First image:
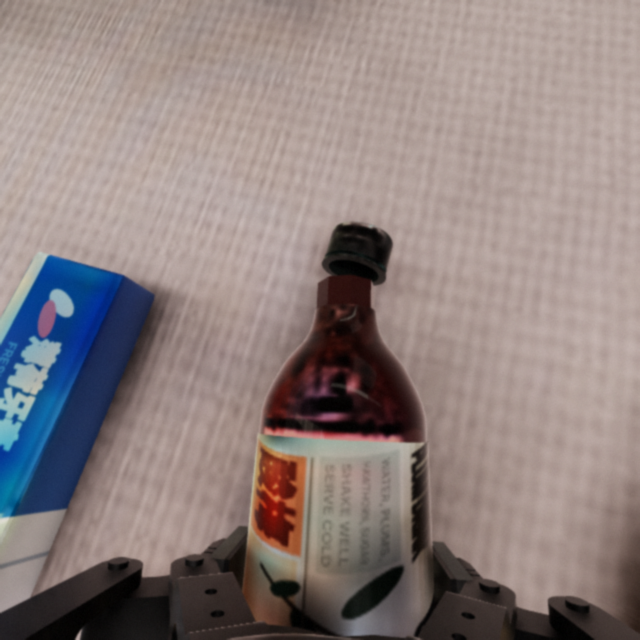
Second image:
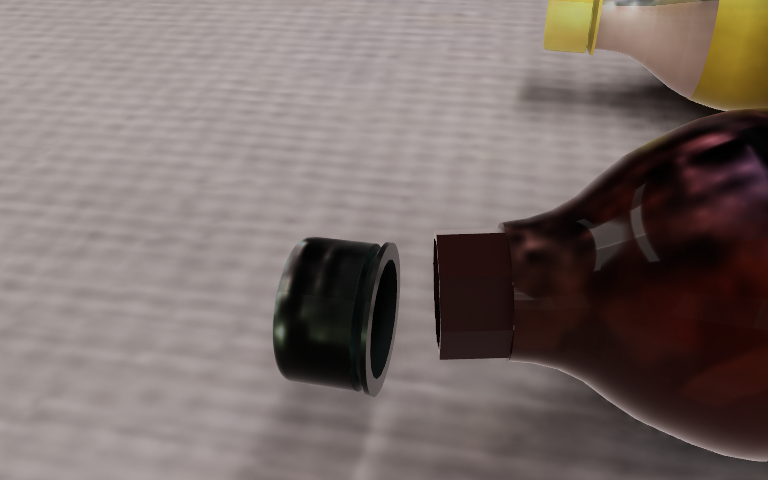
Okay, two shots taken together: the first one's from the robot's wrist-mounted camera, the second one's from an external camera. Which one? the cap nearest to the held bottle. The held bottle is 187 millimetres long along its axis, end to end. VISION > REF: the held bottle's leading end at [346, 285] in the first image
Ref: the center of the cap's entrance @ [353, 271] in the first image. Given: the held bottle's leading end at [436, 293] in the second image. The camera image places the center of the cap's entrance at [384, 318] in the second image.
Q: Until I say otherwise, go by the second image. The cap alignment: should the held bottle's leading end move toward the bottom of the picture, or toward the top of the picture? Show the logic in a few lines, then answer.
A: Leading end at [436, 293], cap at [384, 318]
Gap along the axis ≈ 10.1 mm
Pushed straight in, it lands at [381, 286]
Its miss has a component of 31.1 px toward the top of the picture
Scale that way ≈ 5.33 px/mm
Offset = 31.1 / 5.33 = 5.8 mm
Answer: Down
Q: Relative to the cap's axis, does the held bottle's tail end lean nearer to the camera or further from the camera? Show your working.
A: If it were straight, the held bottle would be seen about 83° from end-on
It's seen about 92° from end-on
Its tail end leans 92 - 83 = 9° further from the camera, so its leading end points nearer to the camera
Answer: Further
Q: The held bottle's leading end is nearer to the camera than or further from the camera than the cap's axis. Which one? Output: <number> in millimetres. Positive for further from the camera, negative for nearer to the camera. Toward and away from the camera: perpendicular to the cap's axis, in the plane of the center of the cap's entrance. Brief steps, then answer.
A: The second image: leading end at [436, 293], cap at [384, 318]
The first image: leading end at [346, 285], cap at [353, 271]
Let g be the gap along the axis, d the offset away from the second image's camera, and s the offset downward in the second image
s ≈ -5.8 mm
In the second image it looks 8.7 mm out along the axis: 0.98 g + 0.18 d = 8.7
In the first image it looks -1.4 mm across the axis (right is positive): 0.78 d - 0.63 s = -1.4
Solving: g = 10.1 mm, d = -6.5 mm
Answer: -6.5
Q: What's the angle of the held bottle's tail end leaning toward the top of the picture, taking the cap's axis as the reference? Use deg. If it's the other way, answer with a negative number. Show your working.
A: Leading end at [436, 293]
50 mm back along its center line: [714, 283]
If it were straight, that would be at [730, 328]
The difference has a component of 45.7 px toward the top of the picture
At about 5.75 px/mm, that's 45.7 / 5.75 = 7.9 mm
Its tail end leans asin(7.9 / 50) = 9° that way, so its leading end points toward the bottom of the picture
Answer: +9
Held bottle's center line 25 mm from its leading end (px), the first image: [344, 343]
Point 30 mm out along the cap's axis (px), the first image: [336, 334]
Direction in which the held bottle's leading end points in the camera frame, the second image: [-1.00, 0.04, 0.03]
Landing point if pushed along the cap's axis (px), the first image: [352, 263]
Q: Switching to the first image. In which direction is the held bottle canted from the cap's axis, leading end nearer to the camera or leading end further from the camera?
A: Further
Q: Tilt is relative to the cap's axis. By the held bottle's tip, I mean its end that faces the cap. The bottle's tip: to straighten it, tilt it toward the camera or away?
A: Toward, by 2°.
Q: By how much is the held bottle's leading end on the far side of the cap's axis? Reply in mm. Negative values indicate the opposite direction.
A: -8.6
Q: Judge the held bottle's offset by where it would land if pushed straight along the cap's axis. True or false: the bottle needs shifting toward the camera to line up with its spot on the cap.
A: False
